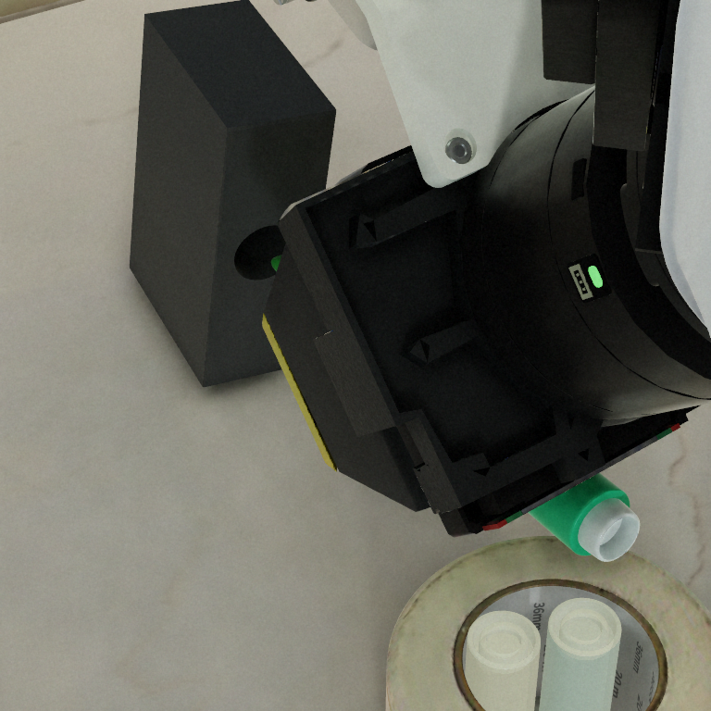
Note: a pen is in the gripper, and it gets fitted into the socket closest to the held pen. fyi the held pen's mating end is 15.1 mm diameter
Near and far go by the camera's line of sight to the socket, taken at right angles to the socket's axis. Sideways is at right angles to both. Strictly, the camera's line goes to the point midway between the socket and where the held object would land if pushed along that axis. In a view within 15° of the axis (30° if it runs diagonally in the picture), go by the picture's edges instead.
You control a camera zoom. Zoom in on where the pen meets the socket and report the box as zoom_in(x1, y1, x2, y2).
zoom_in(170, 160, 330, 320)
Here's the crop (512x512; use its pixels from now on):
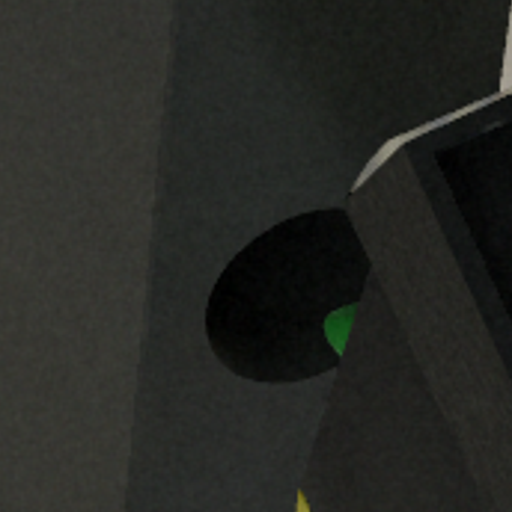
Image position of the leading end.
(344, 311)
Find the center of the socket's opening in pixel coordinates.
(305, 296)
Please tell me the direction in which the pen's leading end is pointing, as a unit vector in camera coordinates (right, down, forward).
[-0.57, -0.48, 0.67]
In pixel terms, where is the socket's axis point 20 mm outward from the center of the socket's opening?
(416, 455)
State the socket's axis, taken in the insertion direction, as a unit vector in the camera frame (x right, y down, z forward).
[-0.44, -0.62, 0.65]
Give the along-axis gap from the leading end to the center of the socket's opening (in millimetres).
6.4
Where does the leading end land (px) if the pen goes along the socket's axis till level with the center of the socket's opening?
(310, 261)
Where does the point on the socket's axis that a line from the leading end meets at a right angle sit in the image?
(340, 346)
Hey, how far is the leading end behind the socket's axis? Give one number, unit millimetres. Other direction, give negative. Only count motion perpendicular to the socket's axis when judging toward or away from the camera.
-2.8
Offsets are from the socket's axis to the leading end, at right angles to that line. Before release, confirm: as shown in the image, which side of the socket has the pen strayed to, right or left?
Right
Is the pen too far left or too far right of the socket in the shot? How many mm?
Right, 1.8 mm
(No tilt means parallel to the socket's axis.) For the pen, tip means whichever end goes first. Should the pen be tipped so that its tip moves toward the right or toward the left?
Its tip should move toward the right.
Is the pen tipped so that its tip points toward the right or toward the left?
Its tip points toward the left.
